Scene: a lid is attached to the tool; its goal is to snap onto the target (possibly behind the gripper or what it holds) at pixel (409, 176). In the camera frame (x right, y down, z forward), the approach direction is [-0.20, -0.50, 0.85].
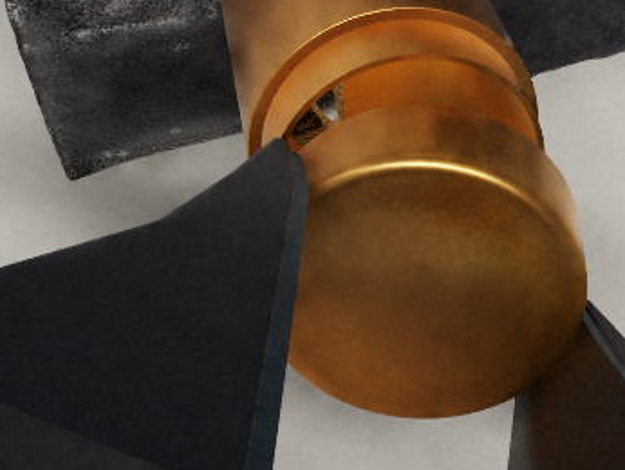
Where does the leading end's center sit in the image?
(422, 237)
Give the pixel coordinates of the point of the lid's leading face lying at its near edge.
(380, 106)
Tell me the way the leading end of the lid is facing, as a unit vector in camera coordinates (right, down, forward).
[0.03, -0.49, 0.87]
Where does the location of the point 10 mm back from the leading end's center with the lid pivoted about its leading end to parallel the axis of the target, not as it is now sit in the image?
(443, 297)
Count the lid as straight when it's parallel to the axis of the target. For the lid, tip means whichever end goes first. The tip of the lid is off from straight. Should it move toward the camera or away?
toward
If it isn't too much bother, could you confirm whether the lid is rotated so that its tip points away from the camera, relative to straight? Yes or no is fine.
Yes
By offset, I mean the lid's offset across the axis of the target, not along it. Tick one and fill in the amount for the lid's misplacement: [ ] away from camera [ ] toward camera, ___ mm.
Away from camera, 4 mm
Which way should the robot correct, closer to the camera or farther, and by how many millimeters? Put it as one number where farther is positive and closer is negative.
-4 mm
